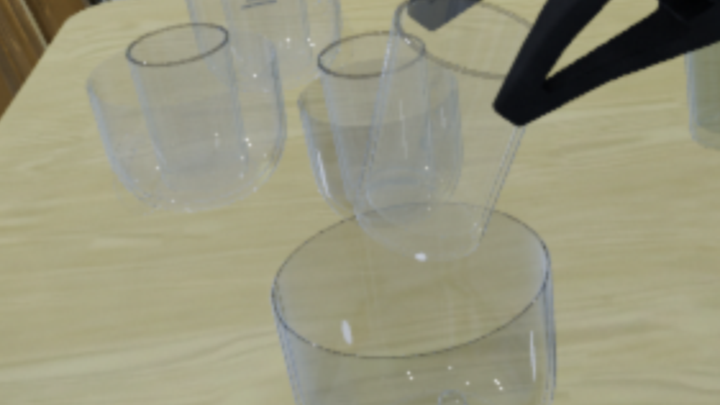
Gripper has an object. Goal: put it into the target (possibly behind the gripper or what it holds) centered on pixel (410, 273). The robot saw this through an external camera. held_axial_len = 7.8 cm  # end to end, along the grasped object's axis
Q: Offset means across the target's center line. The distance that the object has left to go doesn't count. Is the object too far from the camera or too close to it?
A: Too far from the camera, by 3 mm.
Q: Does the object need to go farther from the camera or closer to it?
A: Closer to the camera, by 3 mm.
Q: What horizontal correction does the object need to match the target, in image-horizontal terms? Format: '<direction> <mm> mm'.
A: left 5 mm
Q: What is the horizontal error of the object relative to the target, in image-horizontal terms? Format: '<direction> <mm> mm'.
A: right 5 mm
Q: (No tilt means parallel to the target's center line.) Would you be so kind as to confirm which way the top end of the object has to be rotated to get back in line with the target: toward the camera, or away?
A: Away
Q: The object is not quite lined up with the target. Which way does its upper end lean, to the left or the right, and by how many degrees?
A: To the right, 20°
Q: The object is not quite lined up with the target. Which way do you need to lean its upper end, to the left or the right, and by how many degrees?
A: To the left, 20°
